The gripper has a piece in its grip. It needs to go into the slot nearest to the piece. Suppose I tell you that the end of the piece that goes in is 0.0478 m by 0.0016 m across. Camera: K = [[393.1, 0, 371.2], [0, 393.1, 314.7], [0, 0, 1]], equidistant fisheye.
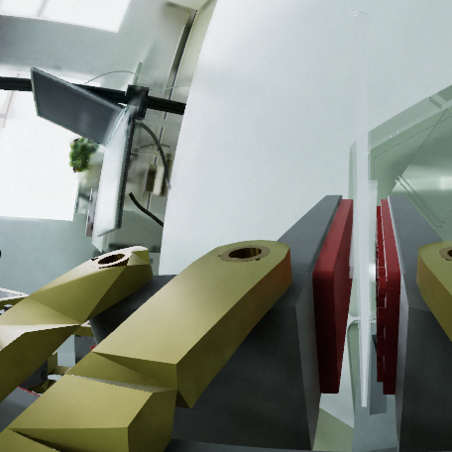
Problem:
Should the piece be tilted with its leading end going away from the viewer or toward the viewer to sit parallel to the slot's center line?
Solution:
Toward

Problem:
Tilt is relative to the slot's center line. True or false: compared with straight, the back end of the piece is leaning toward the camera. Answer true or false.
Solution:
true

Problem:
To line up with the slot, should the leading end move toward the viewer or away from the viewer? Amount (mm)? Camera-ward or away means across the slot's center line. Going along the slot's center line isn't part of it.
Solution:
2.3 mm away

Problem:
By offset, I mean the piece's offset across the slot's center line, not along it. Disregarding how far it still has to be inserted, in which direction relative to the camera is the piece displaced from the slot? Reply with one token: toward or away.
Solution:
toward

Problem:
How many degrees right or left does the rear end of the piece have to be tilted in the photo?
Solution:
9.1° left.

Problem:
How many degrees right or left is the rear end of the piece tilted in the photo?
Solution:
9.1° right.

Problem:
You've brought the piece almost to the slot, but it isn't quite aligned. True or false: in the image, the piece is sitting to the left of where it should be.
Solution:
True

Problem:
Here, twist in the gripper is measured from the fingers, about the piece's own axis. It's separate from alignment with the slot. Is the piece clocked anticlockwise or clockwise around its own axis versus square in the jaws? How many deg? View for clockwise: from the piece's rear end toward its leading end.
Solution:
1.5° clockwise

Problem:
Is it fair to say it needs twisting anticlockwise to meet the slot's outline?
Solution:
Yes

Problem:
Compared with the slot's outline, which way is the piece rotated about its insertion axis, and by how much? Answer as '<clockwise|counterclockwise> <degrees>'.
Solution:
clockwise 2.7

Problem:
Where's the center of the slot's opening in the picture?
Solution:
[378, 368]

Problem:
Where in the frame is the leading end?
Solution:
[367, 354]

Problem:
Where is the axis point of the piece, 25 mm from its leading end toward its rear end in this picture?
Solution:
[366, 303]

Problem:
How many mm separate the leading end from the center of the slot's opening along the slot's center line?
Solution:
8.9 mm

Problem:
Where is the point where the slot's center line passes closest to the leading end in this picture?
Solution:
[373, 349]

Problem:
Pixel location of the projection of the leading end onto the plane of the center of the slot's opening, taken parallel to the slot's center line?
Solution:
[372, 373]
